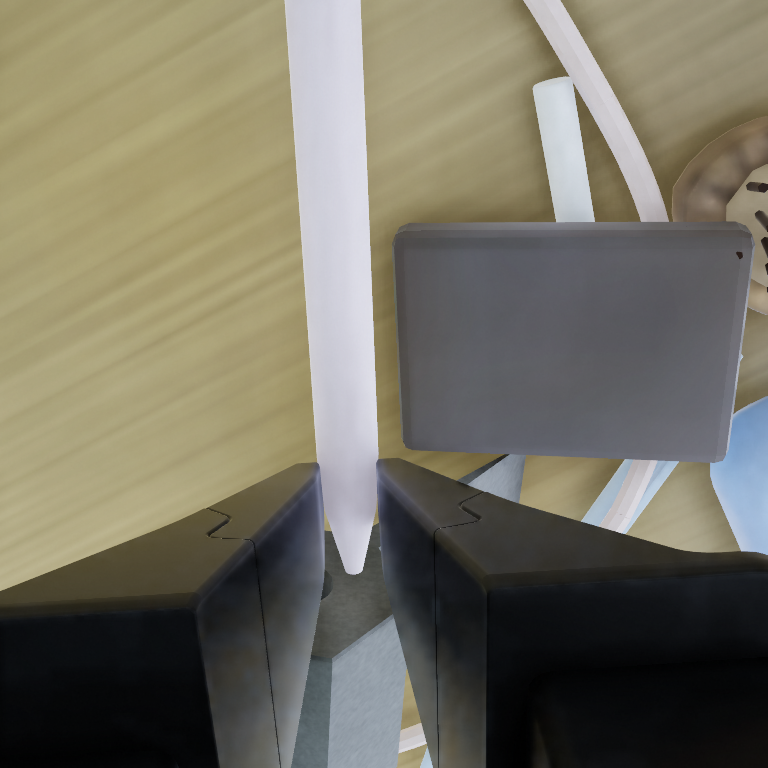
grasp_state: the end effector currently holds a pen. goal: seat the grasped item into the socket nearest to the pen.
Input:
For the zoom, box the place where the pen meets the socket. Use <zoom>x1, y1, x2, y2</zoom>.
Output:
<zoom>170, 378, 560, 768</zoom>
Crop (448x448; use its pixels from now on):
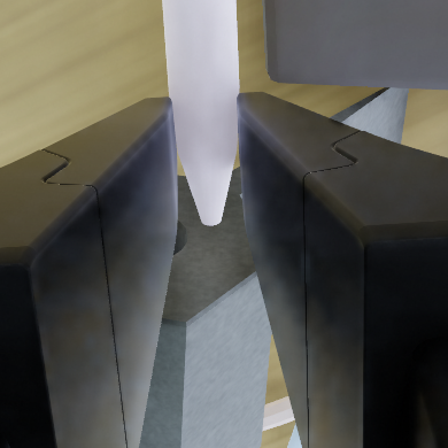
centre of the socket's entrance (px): (148, 235)
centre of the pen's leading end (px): (211, 219)
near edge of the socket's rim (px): (146, 260)
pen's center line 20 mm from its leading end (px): (205, 102)
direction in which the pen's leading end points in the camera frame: [0.03, 0.92, 0.39]
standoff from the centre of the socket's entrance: 8 mm
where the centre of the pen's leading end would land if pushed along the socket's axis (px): (208, 265)

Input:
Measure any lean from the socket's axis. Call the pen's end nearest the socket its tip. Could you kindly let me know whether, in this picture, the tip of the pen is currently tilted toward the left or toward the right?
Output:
The tip is tilted toward the right.

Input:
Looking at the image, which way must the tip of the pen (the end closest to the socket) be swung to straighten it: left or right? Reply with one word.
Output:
left

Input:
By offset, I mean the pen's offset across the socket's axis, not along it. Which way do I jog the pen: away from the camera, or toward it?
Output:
away
